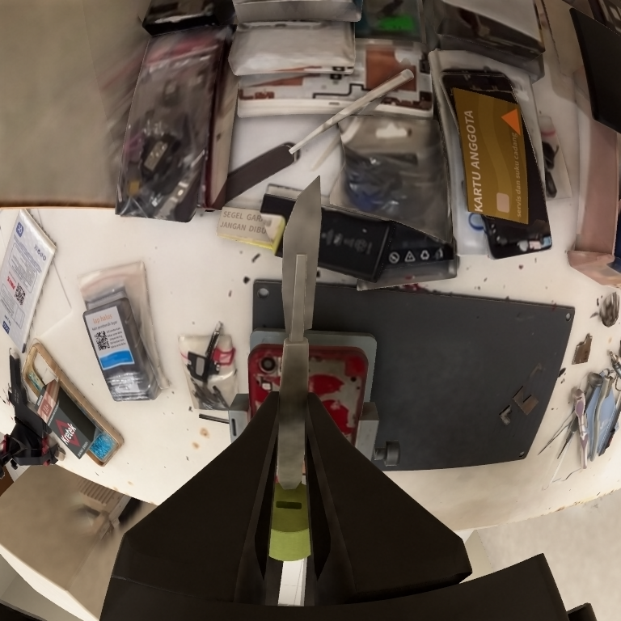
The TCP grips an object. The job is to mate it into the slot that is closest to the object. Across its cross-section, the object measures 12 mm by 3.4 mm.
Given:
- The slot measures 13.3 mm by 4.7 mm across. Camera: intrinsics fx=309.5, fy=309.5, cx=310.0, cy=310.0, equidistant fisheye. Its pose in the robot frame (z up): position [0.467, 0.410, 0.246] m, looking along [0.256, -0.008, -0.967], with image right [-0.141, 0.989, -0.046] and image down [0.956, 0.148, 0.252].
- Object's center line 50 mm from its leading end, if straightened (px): x=291, y=410
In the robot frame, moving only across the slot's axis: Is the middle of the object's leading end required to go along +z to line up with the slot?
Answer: Yes
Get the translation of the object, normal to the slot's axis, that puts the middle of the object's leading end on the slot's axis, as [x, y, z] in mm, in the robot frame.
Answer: [0.0, 0.5, 9.5]
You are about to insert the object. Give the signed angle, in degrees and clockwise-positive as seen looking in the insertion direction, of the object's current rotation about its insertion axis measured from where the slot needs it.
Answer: -10.9°
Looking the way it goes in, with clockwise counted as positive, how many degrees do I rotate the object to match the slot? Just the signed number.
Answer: +10.9
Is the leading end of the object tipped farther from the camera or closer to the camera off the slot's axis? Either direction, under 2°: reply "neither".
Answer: Farther
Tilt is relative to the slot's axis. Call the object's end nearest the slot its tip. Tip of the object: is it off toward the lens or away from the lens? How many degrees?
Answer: Away from the lens, 18.3°
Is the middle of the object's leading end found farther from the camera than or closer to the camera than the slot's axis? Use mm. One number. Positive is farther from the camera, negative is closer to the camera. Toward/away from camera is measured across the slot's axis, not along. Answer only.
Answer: 9.5
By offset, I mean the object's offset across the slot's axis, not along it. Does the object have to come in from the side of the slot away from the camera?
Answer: Yes
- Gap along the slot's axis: 4.1 mm
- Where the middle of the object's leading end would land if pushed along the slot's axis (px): x=289, y=492
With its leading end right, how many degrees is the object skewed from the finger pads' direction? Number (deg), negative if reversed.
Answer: 0.1
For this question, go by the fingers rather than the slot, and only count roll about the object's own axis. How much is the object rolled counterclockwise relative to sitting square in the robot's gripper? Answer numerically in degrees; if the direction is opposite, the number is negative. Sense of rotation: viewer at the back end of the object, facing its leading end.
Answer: 6.9
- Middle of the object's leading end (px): x=289, y=487
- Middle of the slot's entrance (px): x=288, y=505
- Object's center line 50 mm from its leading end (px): x=291, y=437
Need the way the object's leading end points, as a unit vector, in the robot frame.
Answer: [0.95, 0.05, -0.31]
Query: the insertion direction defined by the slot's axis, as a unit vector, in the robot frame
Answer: [1.00, 0.09, 0.00]
